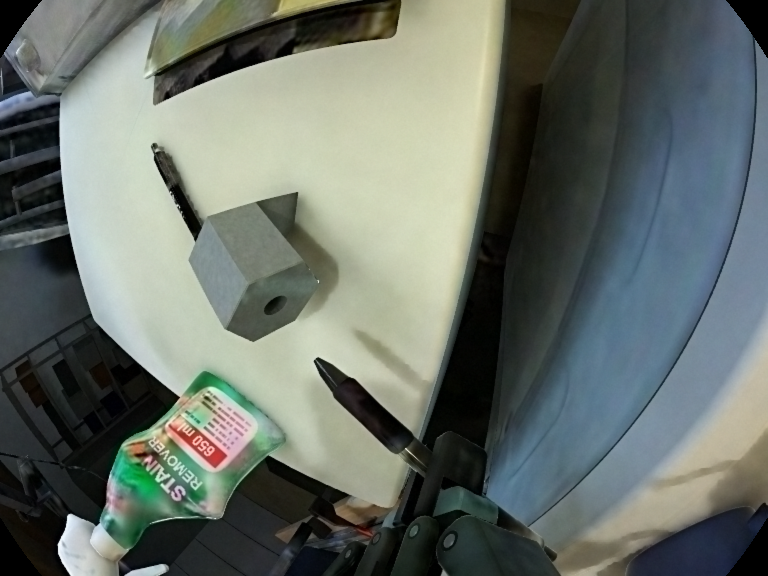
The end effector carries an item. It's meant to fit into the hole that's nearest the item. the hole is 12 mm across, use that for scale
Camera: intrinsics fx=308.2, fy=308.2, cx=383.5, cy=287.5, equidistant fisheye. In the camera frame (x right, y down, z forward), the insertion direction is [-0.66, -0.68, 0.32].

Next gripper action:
Swing the item's back end 5° to the left and 4° toward the viewer, pivoting on its leading end. Then slide it straight in.

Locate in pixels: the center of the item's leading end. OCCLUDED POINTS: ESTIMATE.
(315, 359)

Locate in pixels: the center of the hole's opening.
(275, 305)

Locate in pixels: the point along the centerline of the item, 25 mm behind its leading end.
(360, 404)

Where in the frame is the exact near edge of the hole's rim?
(271, 299)

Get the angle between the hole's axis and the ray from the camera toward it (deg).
60

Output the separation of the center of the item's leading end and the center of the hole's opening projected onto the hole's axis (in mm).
30

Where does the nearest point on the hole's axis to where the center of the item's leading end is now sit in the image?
(316, 359)

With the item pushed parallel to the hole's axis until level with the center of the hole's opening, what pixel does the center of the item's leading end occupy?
(275, 305)
